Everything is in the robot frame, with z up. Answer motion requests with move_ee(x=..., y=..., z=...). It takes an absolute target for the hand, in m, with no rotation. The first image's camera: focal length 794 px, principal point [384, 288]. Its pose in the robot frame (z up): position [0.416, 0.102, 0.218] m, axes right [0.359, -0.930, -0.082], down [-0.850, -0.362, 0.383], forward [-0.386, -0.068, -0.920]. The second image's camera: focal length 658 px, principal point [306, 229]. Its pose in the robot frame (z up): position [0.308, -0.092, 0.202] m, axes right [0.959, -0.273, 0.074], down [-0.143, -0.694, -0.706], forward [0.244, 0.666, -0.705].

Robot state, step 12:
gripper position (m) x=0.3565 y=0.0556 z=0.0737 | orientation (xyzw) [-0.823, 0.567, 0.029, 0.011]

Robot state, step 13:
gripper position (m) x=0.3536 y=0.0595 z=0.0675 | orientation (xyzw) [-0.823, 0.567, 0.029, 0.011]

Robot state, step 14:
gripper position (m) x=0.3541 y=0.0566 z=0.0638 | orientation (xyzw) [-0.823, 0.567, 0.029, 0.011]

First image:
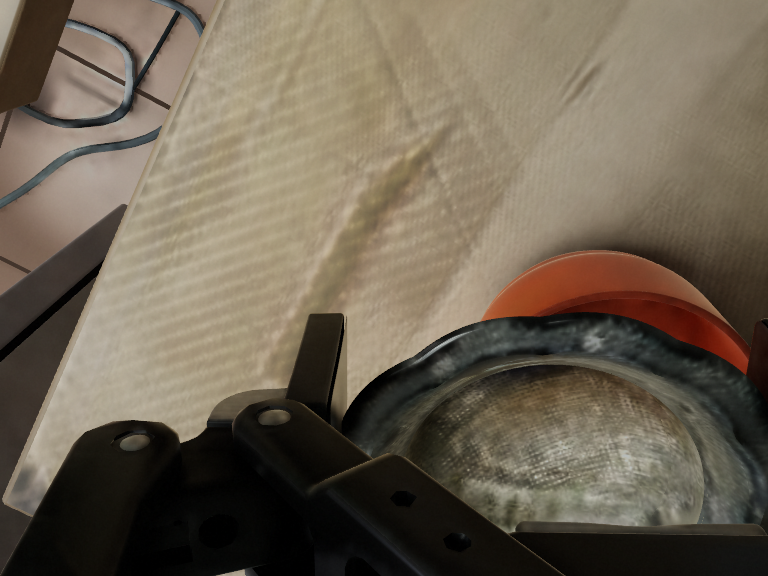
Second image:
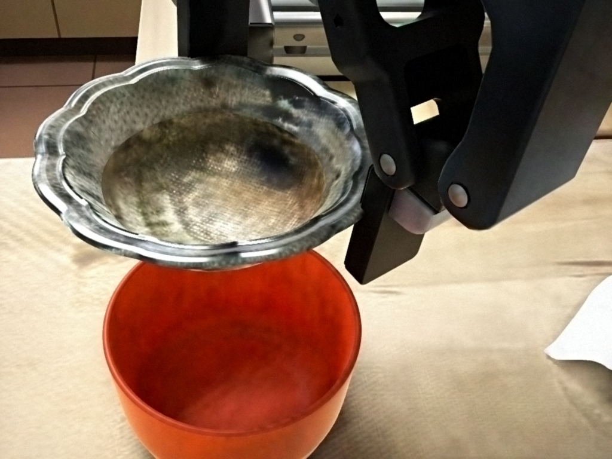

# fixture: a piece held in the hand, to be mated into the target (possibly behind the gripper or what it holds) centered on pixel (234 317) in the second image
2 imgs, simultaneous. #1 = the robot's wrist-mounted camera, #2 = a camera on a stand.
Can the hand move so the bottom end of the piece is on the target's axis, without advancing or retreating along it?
move_ee(x=0.3554, y=0.0357, z=0.0638)
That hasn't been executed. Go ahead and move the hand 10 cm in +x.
move_ee(x=0.4541, y=0.0566, z=0.0638)
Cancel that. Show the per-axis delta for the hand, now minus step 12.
x=-0.0024 y=0.0010 z=-0.0099
